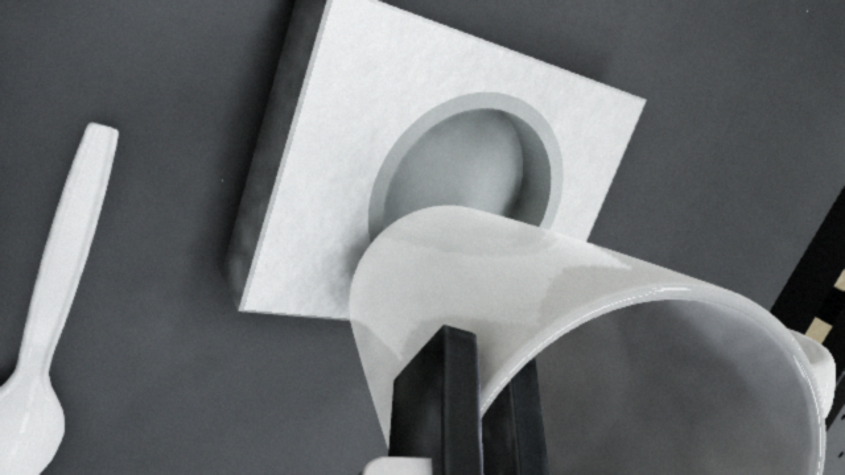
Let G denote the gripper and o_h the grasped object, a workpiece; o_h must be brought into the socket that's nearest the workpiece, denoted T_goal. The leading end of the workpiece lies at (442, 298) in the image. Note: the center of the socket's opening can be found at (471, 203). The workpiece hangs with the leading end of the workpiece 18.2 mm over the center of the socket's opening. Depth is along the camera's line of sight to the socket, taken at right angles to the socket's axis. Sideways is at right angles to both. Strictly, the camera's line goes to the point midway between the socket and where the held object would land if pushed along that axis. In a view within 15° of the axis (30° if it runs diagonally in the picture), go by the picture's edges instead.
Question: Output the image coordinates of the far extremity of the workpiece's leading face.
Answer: (507, 349)

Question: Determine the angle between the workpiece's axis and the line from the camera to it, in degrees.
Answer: 25 degrees

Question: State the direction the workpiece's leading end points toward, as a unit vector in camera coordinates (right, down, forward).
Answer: [-0.27, -0.21, 0.94]

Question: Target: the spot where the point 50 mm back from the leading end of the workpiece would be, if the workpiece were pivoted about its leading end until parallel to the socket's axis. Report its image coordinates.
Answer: (518, 374)

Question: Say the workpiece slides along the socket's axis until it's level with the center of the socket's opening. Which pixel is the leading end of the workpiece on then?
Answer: (419, 276)

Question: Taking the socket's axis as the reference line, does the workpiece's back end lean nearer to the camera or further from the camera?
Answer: Nearer

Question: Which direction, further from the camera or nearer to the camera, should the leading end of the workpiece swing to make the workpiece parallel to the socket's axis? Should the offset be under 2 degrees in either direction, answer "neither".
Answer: Nearer

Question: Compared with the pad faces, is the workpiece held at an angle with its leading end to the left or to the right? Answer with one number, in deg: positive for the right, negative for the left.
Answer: -1

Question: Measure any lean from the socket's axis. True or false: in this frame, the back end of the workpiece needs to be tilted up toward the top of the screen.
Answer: False

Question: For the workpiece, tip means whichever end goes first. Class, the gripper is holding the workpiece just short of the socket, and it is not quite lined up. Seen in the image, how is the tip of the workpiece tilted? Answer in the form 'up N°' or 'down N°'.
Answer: down 2°
